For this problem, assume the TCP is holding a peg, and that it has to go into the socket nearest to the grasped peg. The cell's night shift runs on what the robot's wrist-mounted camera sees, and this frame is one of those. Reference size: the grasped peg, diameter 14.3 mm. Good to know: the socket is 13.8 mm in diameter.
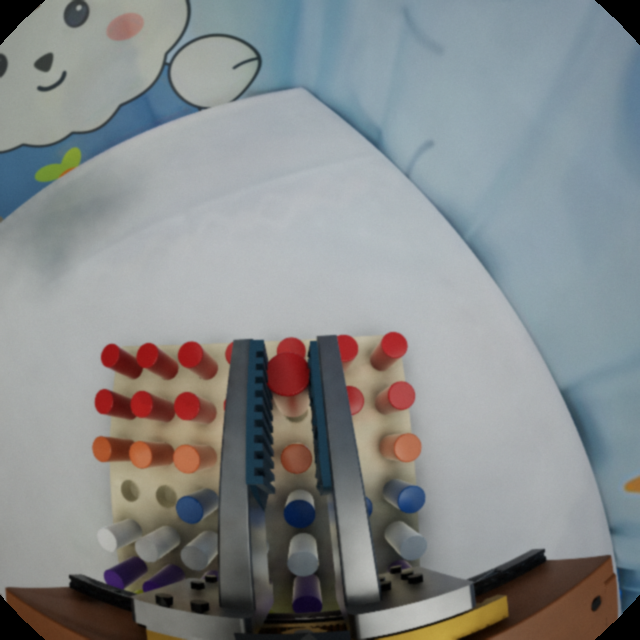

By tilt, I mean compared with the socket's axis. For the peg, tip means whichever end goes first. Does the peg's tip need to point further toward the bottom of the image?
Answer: No
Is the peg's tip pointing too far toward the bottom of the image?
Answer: Yes
